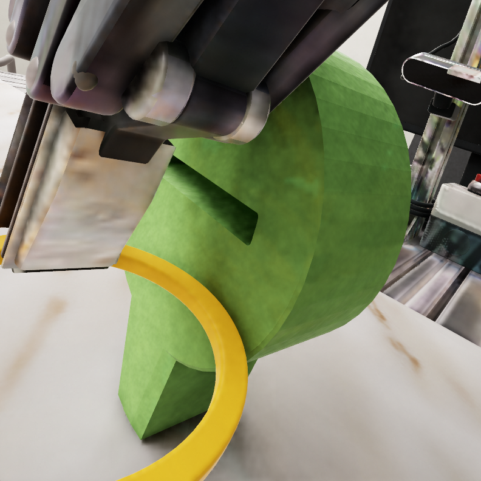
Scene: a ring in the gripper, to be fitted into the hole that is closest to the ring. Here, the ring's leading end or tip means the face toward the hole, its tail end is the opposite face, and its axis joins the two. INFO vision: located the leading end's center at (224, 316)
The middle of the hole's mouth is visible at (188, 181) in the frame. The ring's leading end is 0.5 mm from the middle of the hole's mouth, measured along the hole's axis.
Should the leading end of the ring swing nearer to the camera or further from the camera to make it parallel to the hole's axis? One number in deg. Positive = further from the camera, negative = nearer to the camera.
-3
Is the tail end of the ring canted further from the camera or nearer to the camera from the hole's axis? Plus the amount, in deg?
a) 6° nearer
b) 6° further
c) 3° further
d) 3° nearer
d
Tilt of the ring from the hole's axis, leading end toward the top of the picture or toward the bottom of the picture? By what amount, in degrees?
down, 4°
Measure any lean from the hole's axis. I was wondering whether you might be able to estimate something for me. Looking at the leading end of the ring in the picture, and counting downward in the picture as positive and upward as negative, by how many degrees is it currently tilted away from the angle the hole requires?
+4°
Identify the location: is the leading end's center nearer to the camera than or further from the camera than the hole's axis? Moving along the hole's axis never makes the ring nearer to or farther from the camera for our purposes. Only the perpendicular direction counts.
nearer
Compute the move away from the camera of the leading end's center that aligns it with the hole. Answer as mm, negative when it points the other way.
+16
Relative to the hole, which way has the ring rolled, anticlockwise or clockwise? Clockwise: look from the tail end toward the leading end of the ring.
clockwise
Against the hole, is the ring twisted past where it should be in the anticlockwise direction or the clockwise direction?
clockwise
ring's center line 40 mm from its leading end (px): (17, 351)
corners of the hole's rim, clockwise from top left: (146, 136), (259, 214), (249, 247), (140, 159)
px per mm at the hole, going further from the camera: 2.0
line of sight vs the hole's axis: 60°
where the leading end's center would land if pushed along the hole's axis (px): (226, 316)
